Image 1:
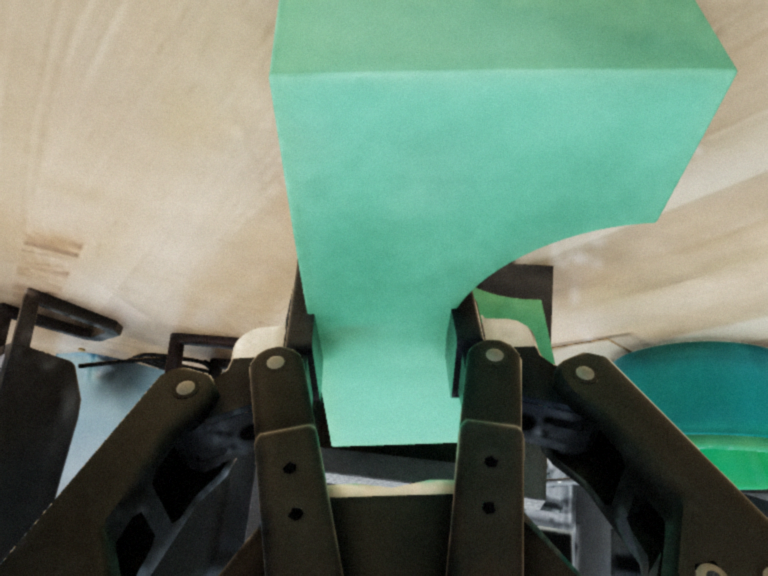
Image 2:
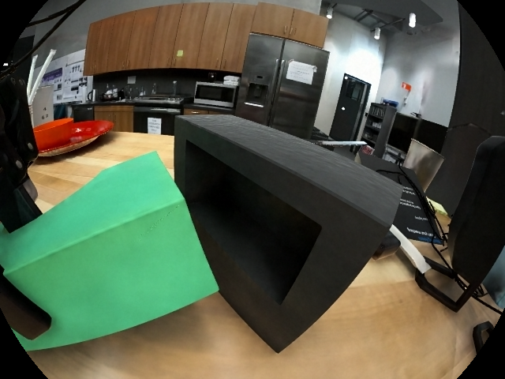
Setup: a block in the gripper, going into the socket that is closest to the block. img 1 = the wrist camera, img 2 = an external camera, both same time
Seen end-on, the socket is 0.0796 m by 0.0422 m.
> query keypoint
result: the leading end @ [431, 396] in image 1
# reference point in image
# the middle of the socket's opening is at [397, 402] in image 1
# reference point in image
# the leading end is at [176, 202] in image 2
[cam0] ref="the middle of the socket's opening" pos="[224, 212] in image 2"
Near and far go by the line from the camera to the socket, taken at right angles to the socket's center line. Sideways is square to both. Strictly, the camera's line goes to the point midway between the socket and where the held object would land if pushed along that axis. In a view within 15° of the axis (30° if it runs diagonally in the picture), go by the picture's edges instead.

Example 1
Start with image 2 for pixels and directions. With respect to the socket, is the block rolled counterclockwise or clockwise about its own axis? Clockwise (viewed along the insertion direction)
Counterclockwise

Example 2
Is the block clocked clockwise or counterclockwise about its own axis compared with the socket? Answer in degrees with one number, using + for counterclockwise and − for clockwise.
+11

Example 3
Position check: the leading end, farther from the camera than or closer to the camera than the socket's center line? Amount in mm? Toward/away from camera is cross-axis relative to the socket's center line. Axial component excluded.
Farther, 12 mm

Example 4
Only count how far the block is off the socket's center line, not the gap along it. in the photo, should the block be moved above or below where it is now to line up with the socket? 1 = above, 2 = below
2

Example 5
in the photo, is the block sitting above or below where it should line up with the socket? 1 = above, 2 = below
1

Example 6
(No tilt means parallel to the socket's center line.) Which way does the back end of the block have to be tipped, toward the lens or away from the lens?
Toward the lens

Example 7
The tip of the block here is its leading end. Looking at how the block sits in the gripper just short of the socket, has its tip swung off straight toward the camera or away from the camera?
Its tip has swung 15° toward the camera.
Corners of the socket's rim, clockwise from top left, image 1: [312, 344], [501, 360], [494, 467], [293, 444]
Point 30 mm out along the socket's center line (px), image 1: [384, 381]
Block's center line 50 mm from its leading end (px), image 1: [442, 324]
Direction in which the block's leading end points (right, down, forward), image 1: [-0.01, 0.59, 0.81]
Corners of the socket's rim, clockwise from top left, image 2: [185, 138], [322, 226], [280, 305], [185, 205]
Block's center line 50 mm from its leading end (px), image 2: [80, 241]
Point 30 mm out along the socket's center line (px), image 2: [156, 235]
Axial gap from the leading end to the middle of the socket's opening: 15 mm
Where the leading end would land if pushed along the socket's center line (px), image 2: [205, 194]
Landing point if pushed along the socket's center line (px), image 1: [435, 406]
